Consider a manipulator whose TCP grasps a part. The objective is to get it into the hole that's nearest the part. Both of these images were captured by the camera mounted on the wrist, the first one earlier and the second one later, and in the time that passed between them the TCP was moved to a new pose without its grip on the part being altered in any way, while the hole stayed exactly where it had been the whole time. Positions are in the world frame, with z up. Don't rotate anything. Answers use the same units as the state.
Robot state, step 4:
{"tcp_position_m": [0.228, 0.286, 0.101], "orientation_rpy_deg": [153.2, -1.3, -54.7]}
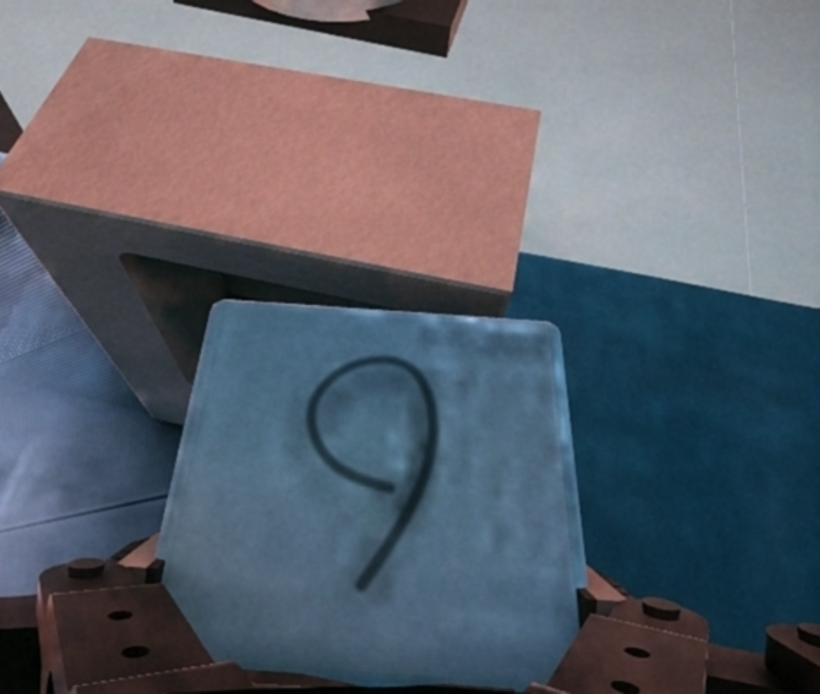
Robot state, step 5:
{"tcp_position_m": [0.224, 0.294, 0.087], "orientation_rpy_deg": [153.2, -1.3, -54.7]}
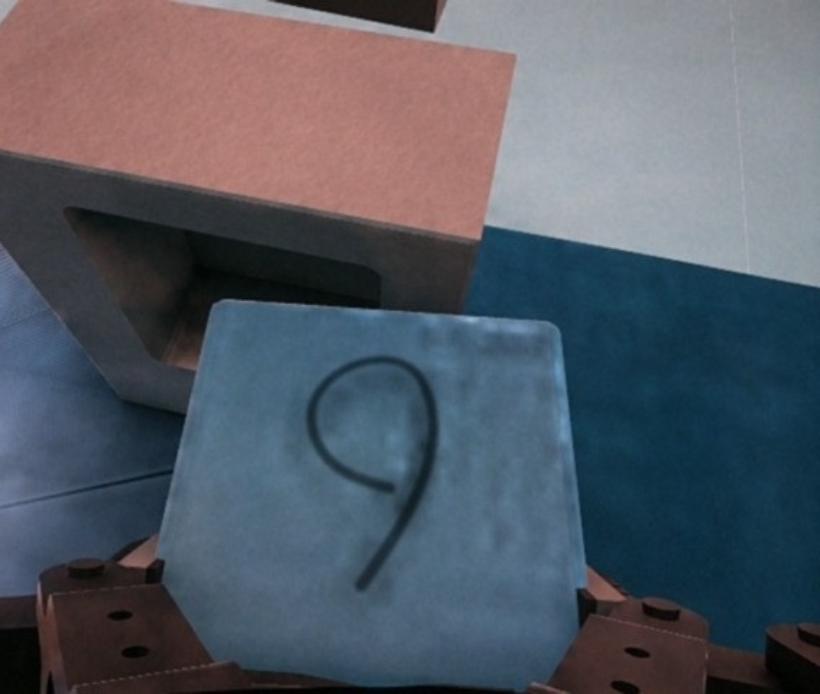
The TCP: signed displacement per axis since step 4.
[-0.004, 0.008, -0.014]

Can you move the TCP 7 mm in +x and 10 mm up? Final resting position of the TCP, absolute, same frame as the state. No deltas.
[0.231, 0.294, 0.097]
